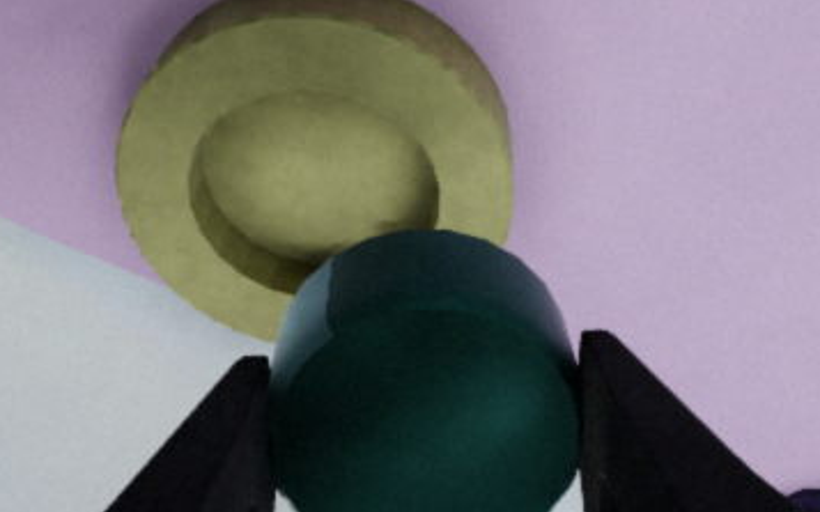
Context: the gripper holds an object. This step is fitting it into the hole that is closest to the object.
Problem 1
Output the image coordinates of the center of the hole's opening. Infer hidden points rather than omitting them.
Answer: (313, 198)
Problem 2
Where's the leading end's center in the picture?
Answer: (422, 362)
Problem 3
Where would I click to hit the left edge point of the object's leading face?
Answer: (275, 342)
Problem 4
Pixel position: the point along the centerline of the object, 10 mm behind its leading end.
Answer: (425, 414)
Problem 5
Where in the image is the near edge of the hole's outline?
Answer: (330, 87)
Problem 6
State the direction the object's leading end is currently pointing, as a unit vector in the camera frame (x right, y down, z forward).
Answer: [-0.05, -0.31, 0.95]
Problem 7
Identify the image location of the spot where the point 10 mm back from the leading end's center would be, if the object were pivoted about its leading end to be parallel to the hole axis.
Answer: (417, 426)
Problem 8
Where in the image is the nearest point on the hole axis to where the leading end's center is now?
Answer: (264, 376)
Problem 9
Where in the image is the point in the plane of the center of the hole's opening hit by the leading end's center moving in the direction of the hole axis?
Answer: (438, 185)
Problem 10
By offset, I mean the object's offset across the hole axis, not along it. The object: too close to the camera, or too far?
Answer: Too close
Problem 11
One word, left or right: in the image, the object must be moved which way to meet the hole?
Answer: left
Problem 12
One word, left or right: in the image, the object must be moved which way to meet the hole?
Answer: left
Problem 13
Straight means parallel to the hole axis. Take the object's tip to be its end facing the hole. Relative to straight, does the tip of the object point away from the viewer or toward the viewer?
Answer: away
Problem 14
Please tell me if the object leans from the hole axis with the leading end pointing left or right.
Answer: Left
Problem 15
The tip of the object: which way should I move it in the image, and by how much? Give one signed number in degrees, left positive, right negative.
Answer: -3°
